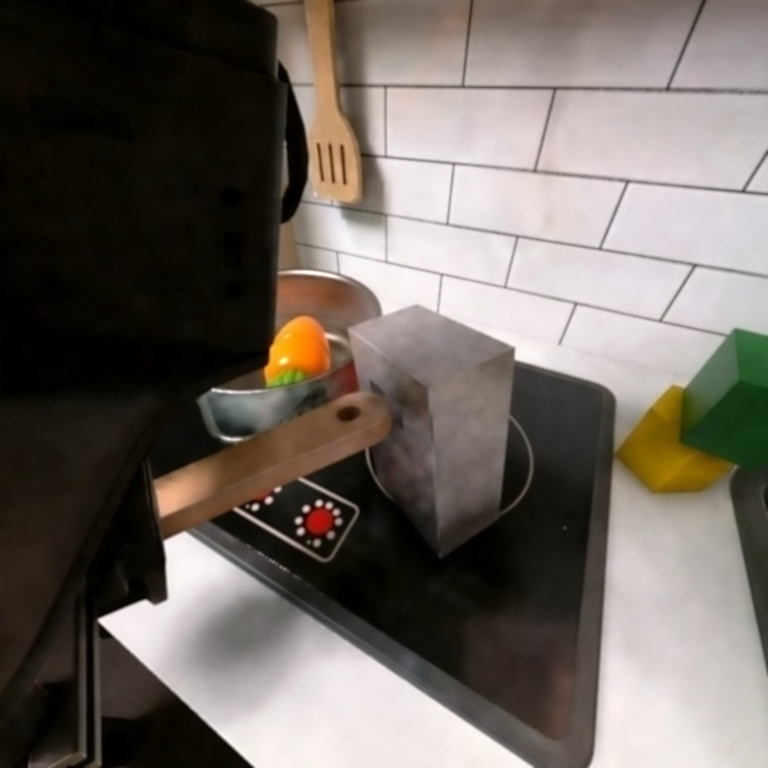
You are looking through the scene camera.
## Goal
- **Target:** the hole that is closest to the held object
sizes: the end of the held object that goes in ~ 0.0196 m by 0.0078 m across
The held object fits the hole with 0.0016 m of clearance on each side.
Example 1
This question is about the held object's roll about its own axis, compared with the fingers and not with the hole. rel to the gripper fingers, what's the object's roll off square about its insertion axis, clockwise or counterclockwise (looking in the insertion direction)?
counterclockwise

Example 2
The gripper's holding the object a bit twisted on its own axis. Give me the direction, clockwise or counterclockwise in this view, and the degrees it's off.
Counterclockwise, 14.0°

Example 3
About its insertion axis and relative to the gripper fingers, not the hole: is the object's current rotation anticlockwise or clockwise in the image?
anticlockwise

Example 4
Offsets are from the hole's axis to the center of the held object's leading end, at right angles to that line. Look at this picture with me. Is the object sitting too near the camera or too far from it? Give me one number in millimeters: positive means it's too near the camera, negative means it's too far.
+12 mm

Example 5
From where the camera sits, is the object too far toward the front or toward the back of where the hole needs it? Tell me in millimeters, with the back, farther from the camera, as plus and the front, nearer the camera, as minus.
-12 mm

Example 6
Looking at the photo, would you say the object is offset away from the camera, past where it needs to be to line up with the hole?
No
